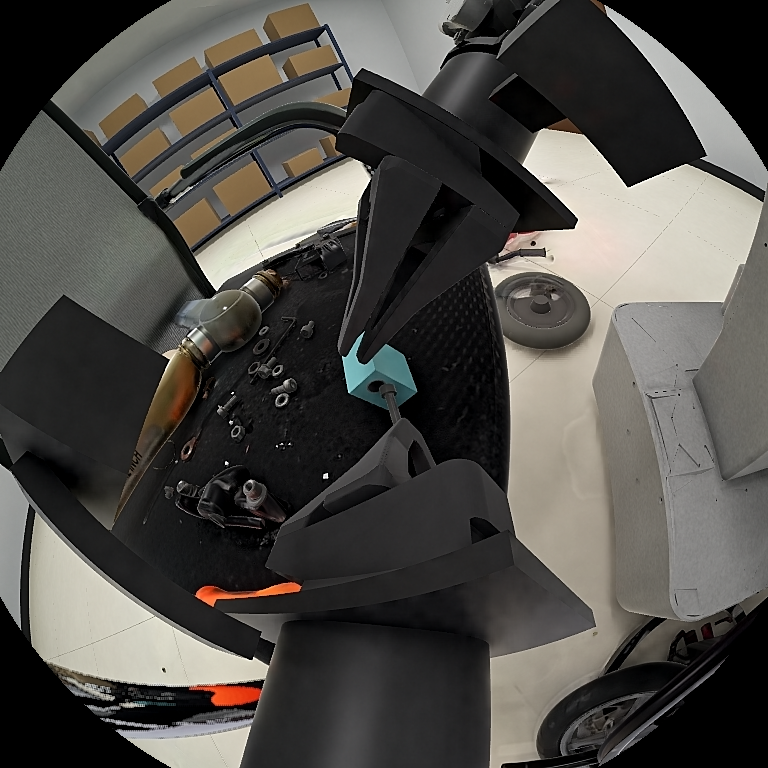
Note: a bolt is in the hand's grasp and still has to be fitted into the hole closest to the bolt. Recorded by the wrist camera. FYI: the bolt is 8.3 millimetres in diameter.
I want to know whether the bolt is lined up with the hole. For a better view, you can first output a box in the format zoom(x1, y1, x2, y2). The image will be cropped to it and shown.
zoom(330, 350, 430, 450)
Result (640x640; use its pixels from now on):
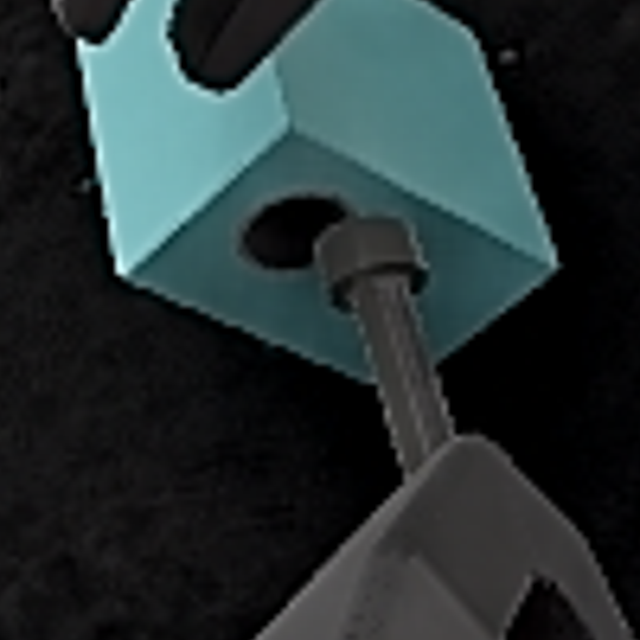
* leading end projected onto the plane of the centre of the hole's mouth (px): (355, 215)
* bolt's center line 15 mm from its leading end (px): (409, 395)
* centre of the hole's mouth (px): (297, 233)
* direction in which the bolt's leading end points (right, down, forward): [-0.24, -0.82, 0.51]

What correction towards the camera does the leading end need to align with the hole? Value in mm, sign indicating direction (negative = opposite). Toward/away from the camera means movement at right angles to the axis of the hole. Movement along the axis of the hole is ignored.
-0.3

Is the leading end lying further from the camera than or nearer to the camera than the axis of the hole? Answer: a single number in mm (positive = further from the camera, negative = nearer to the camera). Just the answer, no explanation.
-0.3
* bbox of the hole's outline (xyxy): [243, 195, 351, 269]
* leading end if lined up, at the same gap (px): (302, 254)
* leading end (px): (361, 235)
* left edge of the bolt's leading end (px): (312, 249)

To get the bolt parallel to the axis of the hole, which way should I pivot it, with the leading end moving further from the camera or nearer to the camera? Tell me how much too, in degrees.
further, 9.2°

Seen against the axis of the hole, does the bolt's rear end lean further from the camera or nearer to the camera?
further
